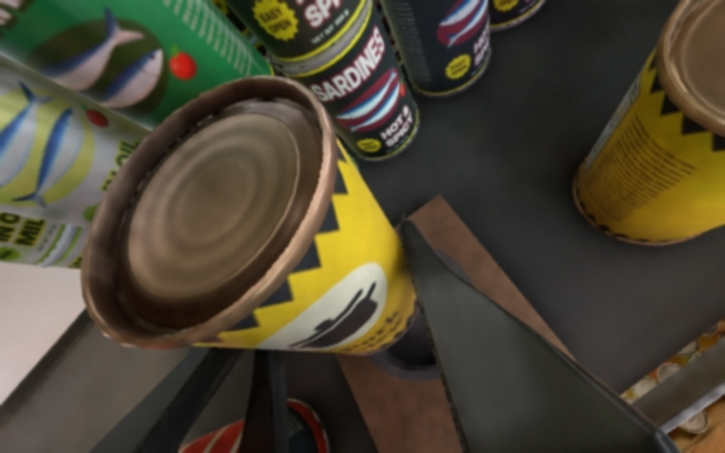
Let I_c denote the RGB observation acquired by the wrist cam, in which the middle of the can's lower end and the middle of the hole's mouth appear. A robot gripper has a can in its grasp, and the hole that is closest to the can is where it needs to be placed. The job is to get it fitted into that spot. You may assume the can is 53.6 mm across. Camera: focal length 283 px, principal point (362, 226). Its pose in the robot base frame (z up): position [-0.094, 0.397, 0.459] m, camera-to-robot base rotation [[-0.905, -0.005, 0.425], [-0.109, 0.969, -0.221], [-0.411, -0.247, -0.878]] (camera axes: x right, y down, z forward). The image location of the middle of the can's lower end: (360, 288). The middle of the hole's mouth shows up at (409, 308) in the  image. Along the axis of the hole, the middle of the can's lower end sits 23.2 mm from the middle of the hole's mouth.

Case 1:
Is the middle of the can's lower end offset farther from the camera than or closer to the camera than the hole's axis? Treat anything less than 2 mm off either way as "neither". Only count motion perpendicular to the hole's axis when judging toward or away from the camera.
Farther

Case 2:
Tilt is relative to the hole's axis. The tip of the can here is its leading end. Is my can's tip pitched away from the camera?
Yes.

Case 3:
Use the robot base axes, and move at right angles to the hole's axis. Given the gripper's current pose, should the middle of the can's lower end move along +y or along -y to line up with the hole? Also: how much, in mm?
+y, 6.5 mm

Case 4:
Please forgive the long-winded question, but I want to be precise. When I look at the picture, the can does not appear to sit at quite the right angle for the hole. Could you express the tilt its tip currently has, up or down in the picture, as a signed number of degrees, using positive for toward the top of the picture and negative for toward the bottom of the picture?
-9.2°

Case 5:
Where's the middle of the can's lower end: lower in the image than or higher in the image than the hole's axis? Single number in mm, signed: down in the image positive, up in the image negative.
-7.3

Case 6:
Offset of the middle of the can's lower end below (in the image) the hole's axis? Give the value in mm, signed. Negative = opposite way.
-7.3

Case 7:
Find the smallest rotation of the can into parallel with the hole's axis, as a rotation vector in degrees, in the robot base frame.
[-9, 3, 0]

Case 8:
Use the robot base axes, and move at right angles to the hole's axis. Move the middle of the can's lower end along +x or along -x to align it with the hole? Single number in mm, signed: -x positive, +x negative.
16.3

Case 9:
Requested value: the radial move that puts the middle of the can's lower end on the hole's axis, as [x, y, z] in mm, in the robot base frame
[-16.3, 6.5, 0.0]
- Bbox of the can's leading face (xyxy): [306, 232, 421, 355]
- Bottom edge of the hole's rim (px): (407, 370)
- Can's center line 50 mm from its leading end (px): (301, 252)
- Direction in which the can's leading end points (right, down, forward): [0.33, 0.40, 0.85]
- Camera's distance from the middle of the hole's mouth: 14.4 cm
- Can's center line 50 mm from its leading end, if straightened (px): (287, 279)
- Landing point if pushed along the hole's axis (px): (379, 291)
